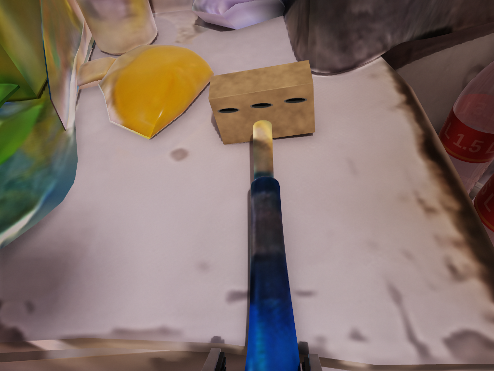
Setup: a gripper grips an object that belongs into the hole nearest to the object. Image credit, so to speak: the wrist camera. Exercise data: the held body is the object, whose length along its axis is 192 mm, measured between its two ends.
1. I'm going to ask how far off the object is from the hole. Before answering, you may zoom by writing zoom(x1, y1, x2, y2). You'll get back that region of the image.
zoom(200, 80, 300, 180)
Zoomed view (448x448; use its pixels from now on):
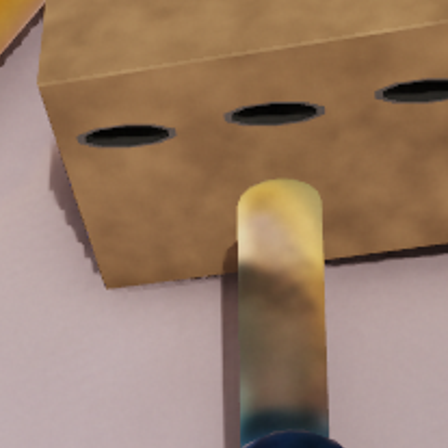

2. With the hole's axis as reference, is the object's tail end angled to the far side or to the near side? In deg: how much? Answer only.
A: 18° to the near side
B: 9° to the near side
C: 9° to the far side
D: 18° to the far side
C

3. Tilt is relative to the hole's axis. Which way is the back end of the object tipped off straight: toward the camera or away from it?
The back end is tipped away from the camera.

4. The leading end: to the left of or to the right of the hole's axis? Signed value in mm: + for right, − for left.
0.2

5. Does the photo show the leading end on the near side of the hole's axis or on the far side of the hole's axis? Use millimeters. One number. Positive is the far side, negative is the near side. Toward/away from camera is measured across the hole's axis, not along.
0.9

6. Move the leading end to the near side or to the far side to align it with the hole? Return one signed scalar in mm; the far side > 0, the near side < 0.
-0.9

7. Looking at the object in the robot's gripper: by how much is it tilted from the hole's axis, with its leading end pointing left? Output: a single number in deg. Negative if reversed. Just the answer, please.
-1

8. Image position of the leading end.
x=278, y=179

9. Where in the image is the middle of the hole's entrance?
x=274, y=114

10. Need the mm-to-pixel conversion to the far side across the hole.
5.0

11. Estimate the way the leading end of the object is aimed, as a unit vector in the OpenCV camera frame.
[0.00, -0.87, 0.49]

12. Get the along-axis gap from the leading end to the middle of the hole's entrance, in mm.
14.9 mm

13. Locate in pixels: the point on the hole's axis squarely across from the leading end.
x=277, y=175

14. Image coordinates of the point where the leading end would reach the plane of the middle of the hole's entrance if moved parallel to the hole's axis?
x=275, y=118

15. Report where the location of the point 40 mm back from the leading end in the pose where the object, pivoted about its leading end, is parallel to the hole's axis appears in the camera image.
x=287, y=370
